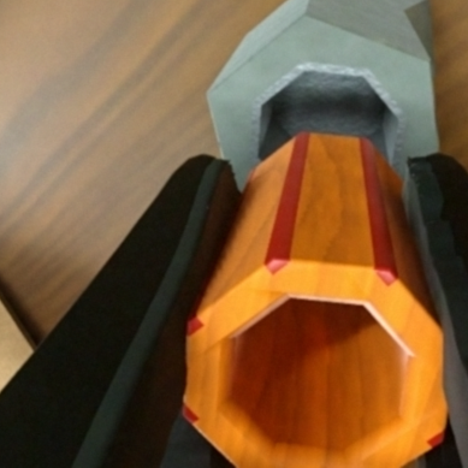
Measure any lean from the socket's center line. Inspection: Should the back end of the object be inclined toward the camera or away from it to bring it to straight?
The back end should be inclined 6.5° away from the camera.

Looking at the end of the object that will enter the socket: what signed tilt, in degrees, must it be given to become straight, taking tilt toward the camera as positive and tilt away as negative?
6.5°

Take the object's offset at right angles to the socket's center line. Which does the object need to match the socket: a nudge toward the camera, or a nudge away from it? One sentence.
It needs a nudge toward the camera.

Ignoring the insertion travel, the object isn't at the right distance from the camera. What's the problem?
It's too far from the camera.

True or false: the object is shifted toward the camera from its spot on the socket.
False
